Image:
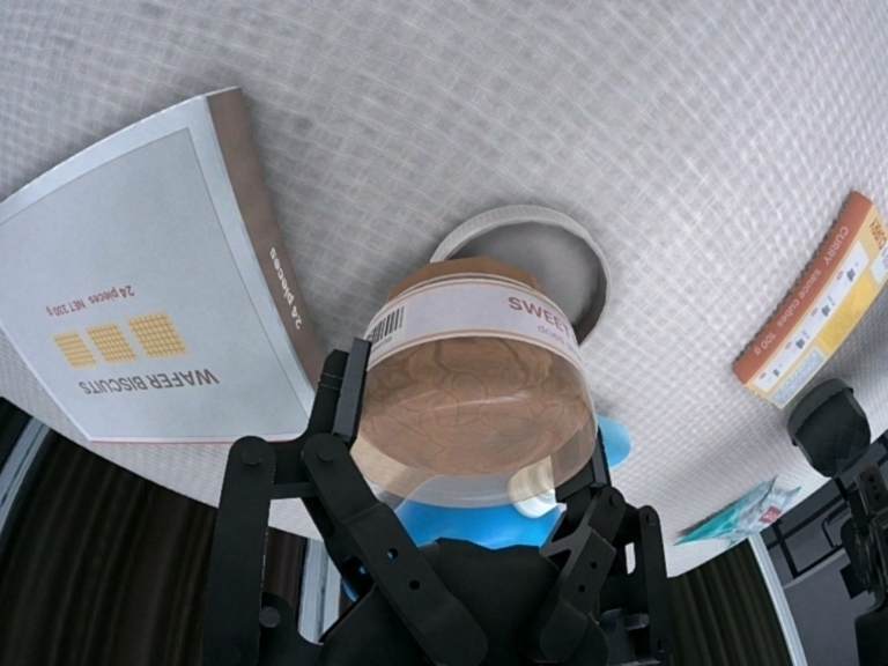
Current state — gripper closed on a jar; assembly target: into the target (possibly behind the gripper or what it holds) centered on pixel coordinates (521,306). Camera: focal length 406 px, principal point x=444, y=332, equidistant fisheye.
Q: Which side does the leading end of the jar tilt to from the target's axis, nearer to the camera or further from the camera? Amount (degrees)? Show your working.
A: If it were straight, the jar would be seen about 39° from end-on
It's seen about 44° from end-on
Its tail end leans 44 - 39 = 5° further from the camera, so its leading end points nearer to the camera
=> 5° nearer
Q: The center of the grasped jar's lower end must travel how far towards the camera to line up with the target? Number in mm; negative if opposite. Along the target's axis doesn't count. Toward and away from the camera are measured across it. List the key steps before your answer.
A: Leading end at x=468, y=331, target at x=521, y=306
Gap along the axis ≈ 5.6 mm
Pushed straight in, it lands at x=466, y=323
Its miss has a component of 4.5 px further from the camera
Scale that way ≈ 1.86 px/mm
Offset = 4.5 / 1.86 = 2.4 mm
=> 2.4
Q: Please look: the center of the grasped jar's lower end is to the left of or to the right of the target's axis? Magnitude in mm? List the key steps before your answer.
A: Leading end at x=468, y=331, target at x=521, y=306
Gap along the axis ≈ 5.6 mm
Pushed straight in, it lands at x=466, y=323
Its miss has a component of 57.8 px to the left
Scale that way ≈ 2.33 px/mm
Offset = 57.8 / 2.33 = 24.8 mm
=> 24.8 mm left
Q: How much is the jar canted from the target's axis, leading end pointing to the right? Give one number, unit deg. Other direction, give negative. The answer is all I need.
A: 4
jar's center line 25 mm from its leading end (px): x=470, y=377
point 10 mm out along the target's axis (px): x=526, y=320
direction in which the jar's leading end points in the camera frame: [0.01, -0.69, 0.72]
